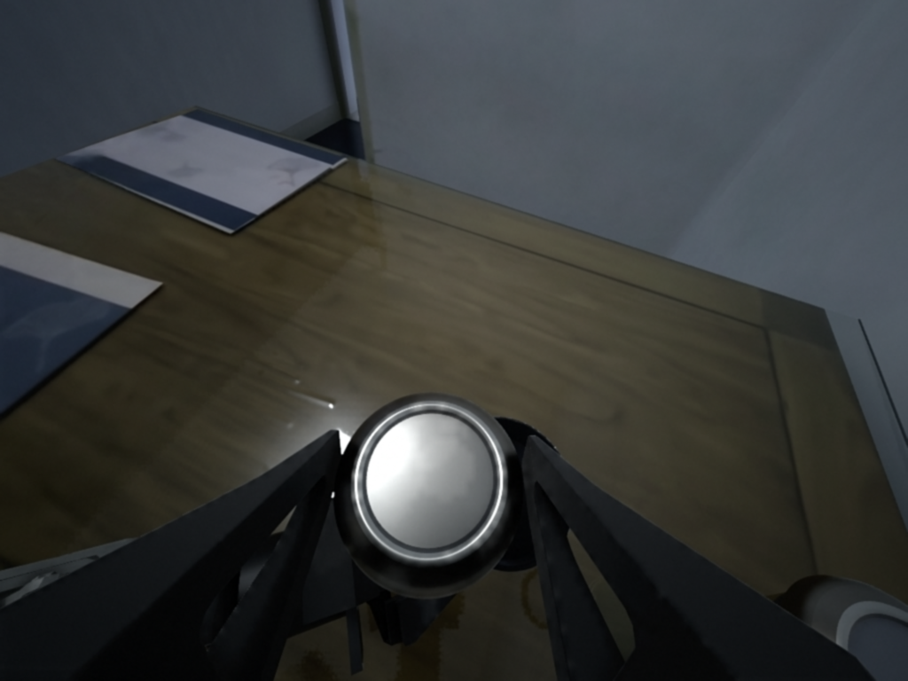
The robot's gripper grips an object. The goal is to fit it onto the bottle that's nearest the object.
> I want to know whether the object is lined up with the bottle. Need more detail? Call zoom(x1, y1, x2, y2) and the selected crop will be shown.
zoom(180, 181, 680, 681)
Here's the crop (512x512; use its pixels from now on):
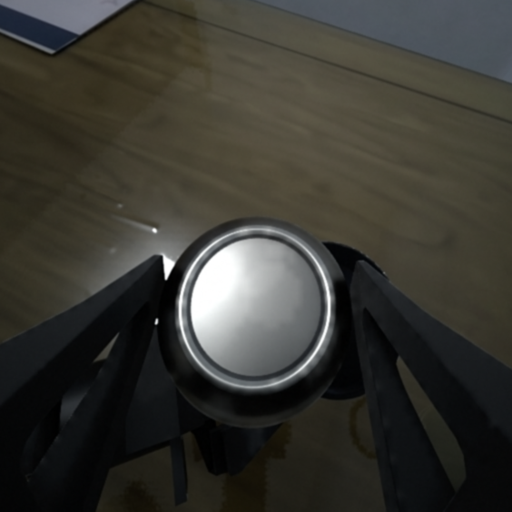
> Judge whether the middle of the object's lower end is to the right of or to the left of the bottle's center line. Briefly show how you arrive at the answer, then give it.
Leading end at (256, 307), bottle at (331, 310)
Gap along the axis ≈ 20.1 mm
Pushed straight on, it lands at (256, 318)
Its miss has a component of 75.9 px left
Scale that way ≈ 2.48 px/mm
Offset = 75.9 / 2.48 = 30.6 mm
=> left
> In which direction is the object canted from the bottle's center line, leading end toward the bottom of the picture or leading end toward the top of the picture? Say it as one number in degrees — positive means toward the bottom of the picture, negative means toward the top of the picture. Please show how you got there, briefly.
Leading end at (256, 307)
10 mm back along its center line: (256, 300)
If it were straight, that would be at (257, 300)
The difference has a component of 0.3 px toward the top of the picture
At about 3.33 px/mm, that's 0.3 / 3.33 = 0.1 mm
Its rear end leans asin(0.1 / 10) = 1° that way, so its leading end points toward the bottom of the picture
=> 1
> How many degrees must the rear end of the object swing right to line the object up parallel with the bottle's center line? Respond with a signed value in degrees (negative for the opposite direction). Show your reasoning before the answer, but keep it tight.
Leading end at (256, 307)
10 mm back along its center line: (256, 300)
If it were straight, that would be at (257, 300)
The difference has a component of 0.2 px left
At about 3.14 px/mm, that's 0.2 / 3.14 = 0.1 mm
Its rear end leans asin(0.1 / 10) = 1° that way, so its leading end points right
=> 1
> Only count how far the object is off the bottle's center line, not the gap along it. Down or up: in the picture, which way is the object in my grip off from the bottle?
down
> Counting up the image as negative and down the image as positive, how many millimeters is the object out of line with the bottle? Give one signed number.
+3.5 mm
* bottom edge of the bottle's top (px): (339, 401)
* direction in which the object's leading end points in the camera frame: [-0.06, 0.59, 0.81]
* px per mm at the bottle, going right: 2.4
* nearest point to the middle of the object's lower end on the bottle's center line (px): (343, 298)
